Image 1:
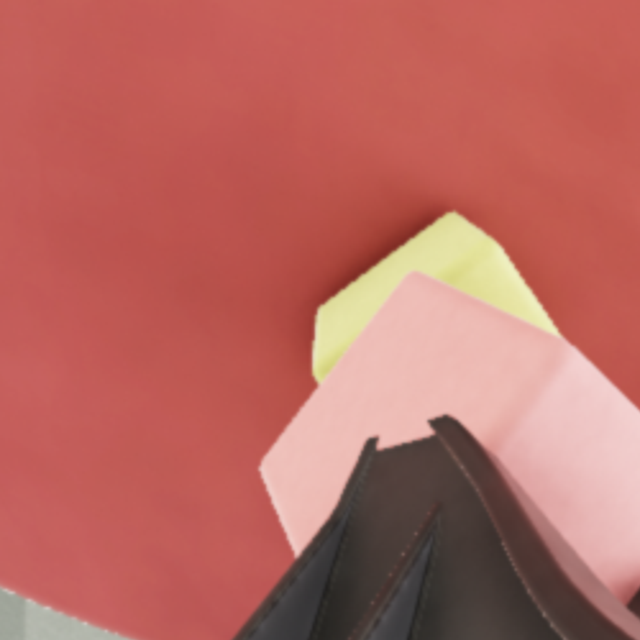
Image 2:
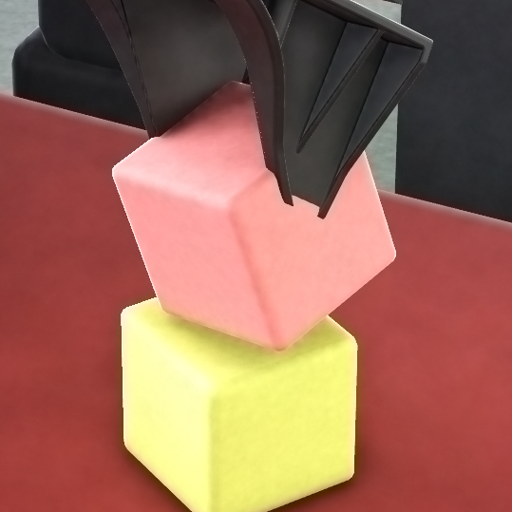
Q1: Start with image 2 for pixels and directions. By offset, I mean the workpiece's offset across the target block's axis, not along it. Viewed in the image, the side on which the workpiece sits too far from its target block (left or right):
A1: Right
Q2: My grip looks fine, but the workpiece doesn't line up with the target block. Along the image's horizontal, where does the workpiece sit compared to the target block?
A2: To the right of it.
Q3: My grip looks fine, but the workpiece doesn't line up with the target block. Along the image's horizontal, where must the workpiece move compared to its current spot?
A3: To the left of it.
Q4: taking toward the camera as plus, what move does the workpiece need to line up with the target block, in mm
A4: +3.9 mm
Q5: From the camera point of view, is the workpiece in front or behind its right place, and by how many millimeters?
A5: Behind, 3.9 mm
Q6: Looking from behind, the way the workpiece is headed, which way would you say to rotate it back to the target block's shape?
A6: Clockwise.
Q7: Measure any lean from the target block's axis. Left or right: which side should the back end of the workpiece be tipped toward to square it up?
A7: Right
